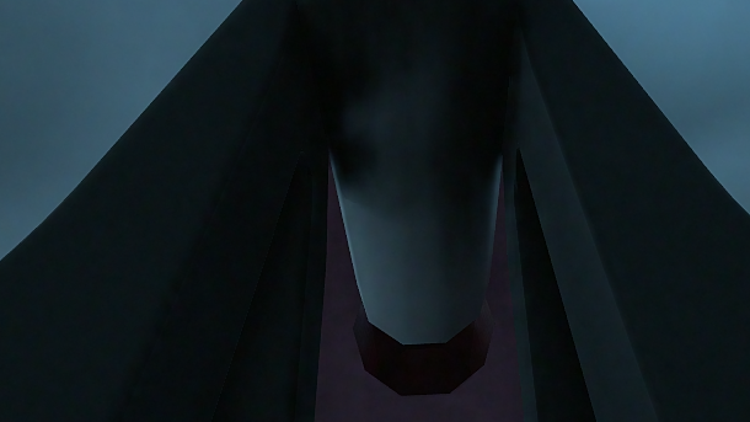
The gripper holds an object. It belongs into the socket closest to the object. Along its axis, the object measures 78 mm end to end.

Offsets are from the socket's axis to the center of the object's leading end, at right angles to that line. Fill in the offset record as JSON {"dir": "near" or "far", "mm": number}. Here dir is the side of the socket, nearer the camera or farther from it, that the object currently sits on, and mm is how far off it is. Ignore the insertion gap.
{"dir": "near", "mm": 3}
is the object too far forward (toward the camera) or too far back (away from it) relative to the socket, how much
too far forward, 3 mm
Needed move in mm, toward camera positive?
-3 mm
